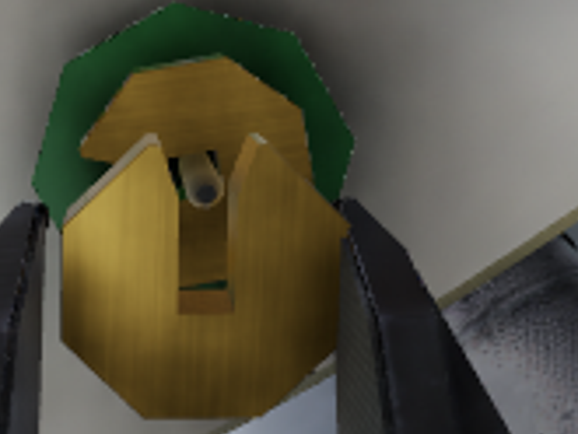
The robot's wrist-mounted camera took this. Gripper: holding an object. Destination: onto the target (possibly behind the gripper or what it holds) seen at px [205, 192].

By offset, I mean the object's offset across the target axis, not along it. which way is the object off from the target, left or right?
left
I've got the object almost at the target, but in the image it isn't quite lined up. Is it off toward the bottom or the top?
bottom
